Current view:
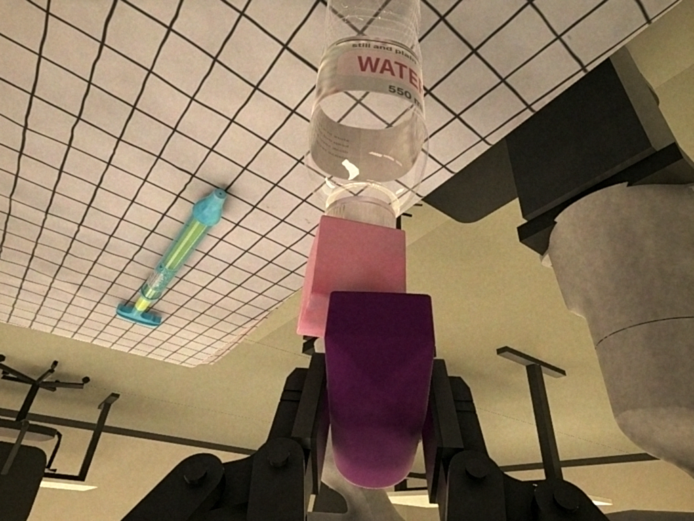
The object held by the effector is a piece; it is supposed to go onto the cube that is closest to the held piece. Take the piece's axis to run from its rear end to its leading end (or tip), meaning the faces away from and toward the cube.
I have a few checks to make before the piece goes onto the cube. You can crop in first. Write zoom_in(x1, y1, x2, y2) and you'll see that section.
zoom_in(230, 190, 550, 510)
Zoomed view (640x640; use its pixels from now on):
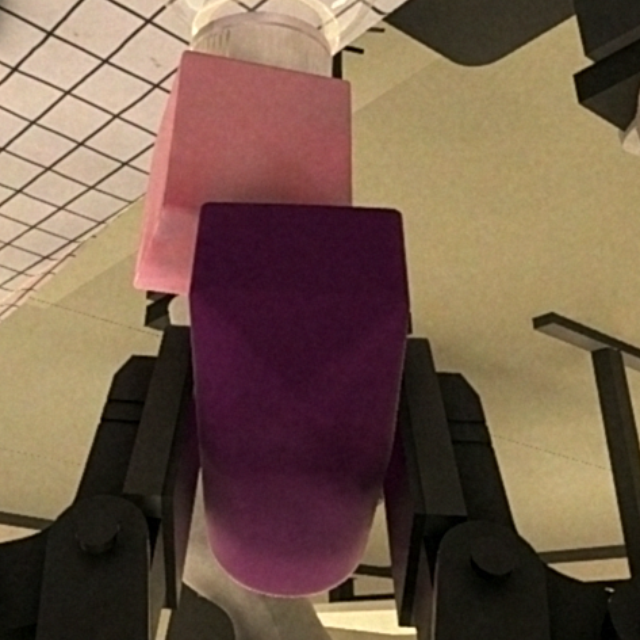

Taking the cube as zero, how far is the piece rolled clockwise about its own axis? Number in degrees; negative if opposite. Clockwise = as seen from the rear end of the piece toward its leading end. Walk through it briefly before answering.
Across its leading end, its midline runs from [206, 314] to [381, 323]
Matched to the cube, that would run from [209, 300] to [376, 336]
So it's rolled about 15° anticlockwise
So: -15

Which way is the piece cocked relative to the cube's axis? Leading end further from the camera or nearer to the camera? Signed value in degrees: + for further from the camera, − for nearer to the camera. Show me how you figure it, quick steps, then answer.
If it were straight, the piece would be seen about 69° from end-on
It's seen about 56° from end-on
Its rear end leans 69 - 56 = 13° nearer to the camera, so its leading end points further from the camera
So: 13

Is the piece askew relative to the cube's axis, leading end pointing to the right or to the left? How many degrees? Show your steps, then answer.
Leading end at [293, 318]
30 mm back along its center line: [288, 485]
If it were straight, that would be at [290, 498]
The difference has a component of 3.7 px to the left
At about 6.43 px/mm, that's 3.7 / 6.43 = 0.6 mm
Its rear end leans asin(0.6 / 30) = 1° that way, so its leading end points to the right
So: right, 1°

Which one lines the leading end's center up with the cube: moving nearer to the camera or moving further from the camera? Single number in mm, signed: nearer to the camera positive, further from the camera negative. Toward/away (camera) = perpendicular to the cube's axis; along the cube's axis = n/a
0.2

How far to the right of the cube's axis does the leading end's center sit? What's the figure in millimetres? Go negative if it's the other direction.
11.0

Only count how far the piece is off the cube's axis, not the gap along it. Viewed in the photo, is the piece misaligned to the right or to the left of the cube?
Right

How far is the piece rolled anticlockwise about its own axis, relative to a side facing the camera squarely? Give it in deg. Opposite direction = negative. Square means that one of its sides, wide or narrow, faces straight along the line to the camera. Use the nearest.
-1
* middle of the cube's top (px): [235, 266]
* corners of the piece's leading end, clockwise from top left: [199, 197], [403, 207], [365, 411], [212, 401]
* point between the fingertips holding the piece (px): [293, 399]
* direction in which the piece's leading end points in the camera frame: [0.08, -0.70, 0.71]
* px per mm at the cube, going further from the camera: 2.3
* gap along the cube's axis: 9.6 mm
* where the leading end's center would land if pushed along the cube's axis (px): [294, 269]
